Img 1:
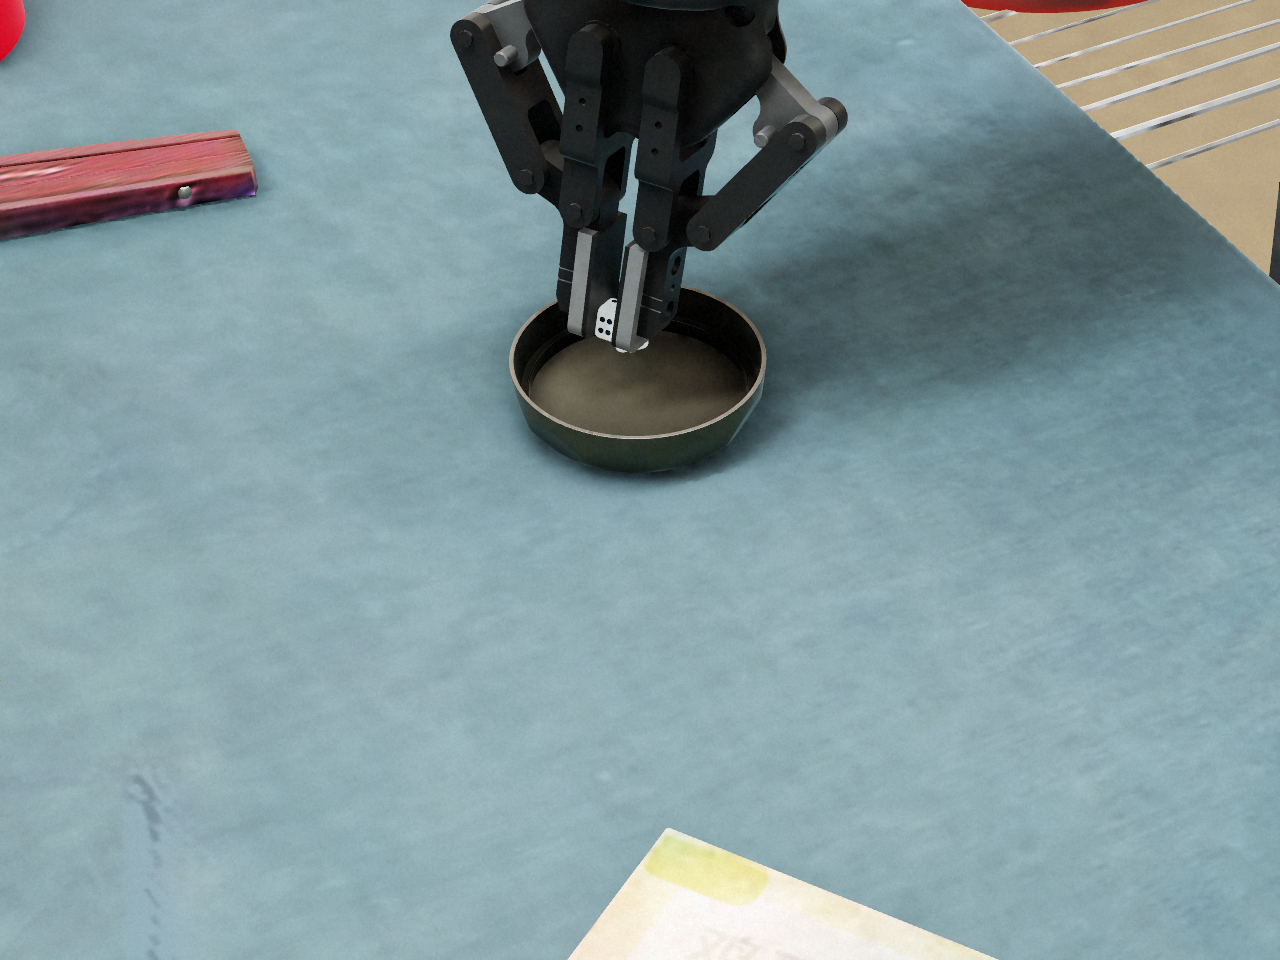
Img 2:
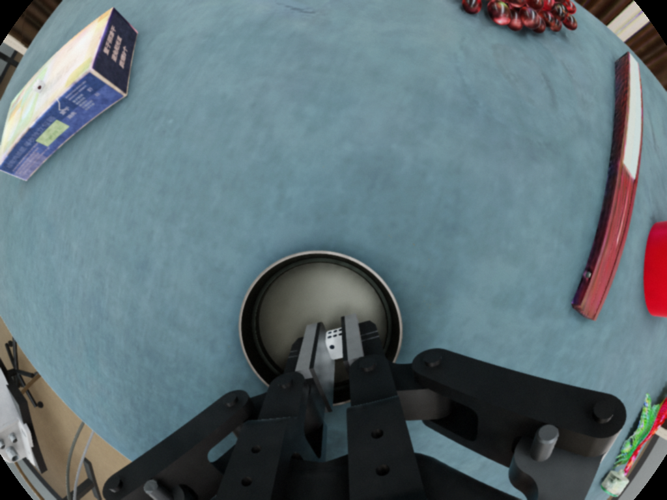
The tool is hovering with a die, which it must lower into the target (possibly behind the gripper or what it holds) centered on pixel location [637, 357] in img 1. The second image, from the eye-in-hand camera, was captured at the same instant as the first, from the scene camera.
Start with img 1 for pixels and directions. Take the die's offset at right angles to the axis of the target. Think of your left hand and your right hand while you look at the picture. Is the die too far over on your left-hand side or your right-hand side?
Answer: It's too far over on the left-hand side.
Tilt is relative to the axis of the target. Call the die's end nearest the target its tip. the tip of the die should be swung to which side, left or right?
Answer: right
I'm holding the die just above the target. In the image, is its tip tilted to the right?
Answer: No
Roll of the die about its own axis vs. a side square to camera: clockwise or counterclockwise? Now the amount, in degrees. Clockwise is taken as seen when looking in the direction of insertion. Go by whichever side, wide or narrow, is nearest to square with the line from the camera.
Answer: Clockwise, 21°
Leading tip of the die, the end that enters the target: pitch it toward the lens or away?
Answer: Away
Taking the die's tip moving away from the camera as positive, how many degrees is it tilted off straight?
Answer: -11°
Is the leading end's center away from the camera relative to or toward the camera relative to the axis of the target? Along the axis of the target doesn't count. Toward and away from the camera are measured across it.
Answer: Away
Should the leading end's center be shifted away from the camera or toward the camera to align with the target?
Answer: Toward
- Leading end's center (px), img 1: (613, 336)
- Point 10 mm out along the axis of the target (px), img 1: (637, 332)
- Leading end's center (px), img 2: (338, 337)
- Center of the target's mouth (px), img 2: (318, 335)
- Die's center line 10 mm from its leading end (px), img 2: (338, 348)
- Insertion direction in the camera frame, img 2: [0.04, 0.02, 1.00]
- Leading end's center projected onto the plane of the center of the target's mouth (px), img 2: (339, 334)
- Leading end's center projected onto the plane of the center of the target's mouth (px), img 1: (613, 345)
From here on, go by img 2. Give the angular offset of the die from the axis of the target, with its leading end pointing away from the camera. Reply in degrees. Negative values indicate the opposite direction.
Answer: -13
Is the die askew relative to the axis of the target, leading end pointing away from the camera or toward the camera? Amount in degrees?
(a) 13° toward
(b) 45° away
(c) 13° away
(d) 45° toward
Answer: a
